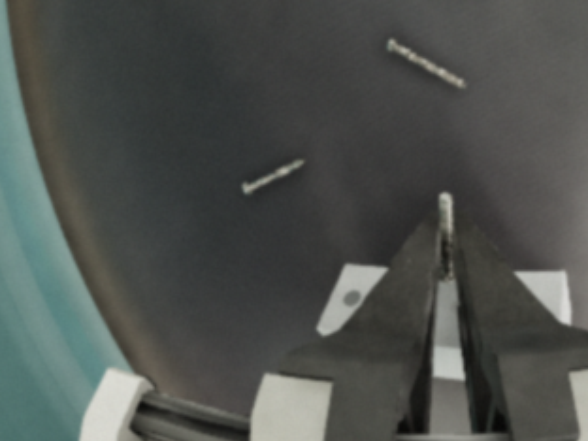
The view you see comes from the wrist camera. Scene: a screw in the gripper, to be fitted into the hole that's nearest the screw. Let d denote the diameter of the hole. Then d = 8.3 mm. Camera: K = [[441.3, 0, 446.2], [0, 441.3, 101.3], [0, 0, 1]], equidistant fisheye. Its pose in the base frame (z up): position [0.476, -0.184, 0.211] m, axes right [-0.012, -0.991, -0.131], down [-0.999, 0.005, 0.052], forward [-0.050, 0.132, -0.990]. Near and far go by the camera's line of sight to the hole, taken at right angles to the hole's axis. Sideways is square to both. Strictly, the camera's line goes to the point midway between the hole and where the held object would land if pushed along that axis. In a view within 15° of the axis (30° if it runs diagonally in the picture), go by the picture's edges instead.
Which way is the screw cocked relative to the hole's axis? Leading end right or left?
Left

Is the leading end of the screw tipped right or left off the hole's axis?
Left

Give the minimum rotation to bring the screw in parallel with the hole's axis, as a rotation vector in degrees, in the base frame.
[-8, 0, 13]

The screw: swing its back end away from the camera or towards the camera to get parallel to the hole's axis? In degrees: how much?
7° away

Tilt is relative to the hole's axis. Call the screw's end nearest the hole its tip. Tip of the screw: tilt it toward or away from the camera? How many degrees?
Toward, 7°

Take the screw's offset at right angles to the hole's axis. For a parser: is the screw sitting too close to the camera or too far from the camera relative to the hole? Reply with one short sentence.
It is too far from the camera.

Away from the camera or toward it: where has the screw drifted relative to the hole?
Away from it

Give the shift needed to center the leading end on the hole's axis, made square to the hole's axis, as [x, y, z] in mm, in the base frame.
[-2.0, -1.1, 3.8]

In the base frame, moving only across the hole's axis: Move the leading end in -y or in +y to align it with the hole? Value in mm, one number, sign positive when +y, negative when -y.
-1.1
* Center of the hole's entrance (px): [460, 308]
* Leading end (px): [447, 277]
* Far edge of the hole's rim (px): [456, 300]
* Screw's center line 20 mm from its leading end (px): [446, 244]
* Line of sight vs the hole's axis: 34°
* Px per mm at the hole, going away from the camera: 2.1
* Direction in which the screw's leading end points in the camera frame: [0.01, 0.84, 0.55]
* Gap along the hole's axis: 15.3 mm
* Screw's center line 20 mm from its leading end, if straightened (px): [430, 244]
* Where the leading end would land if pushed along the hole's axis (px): [458, 299]
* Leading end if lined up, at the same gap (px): [449, 287]
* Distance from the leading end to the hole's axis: 4.5 mm
